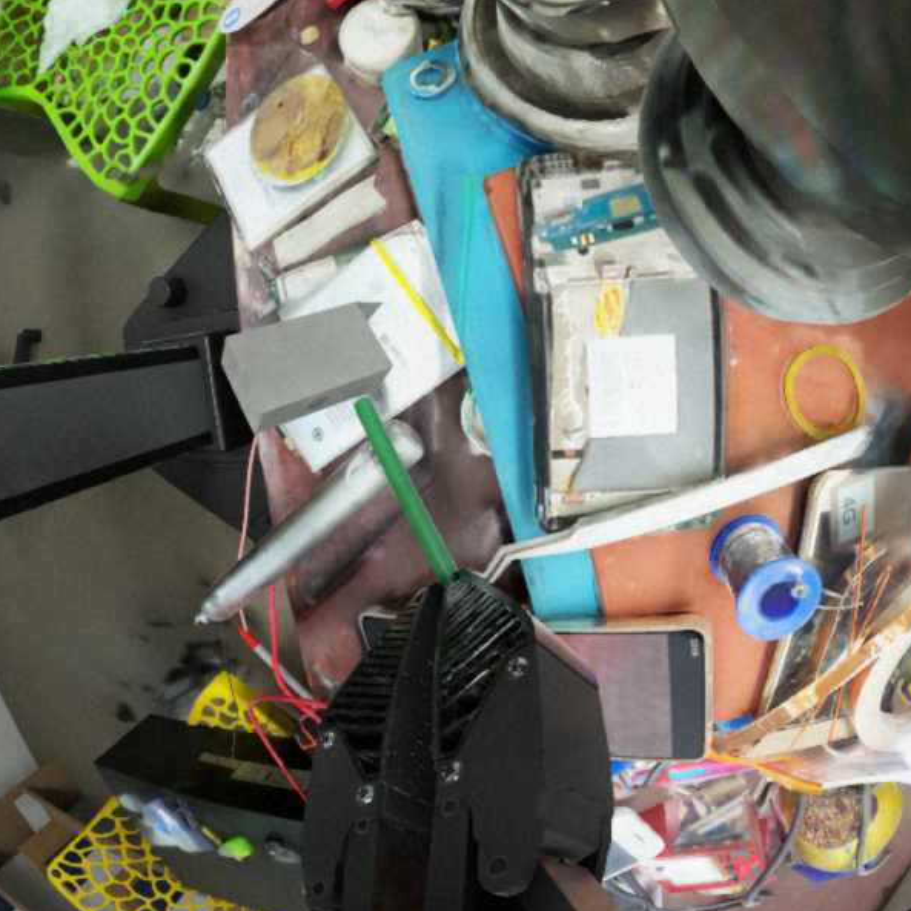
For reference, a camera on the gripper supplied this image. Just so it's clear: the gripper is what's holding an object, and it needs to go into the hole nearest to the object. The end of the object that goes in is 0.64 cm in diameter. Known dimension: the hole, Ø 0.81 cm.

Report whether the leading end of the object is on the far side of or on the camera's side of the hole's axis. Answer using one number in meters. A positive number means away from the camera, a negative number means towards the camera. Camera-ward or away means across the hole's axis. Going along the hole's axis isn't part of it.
-0.0014

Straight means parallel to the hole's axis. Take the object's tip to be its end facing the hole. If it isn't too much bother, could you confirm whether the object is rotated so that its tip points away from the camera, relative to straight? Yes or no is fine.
Yes

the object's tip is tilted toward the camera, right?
no
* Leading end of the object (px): (361, 402)
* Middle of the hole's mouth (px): (318, 402)
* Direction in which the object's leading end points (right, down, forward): [-0.45, -0.76, 0.47]
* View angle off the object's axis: 64°
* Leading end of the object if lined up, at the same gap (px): (329, 421)
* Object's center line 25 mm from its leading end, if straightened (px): (398, 465)
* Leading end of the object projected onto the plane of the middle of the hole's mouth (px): (350, 382)
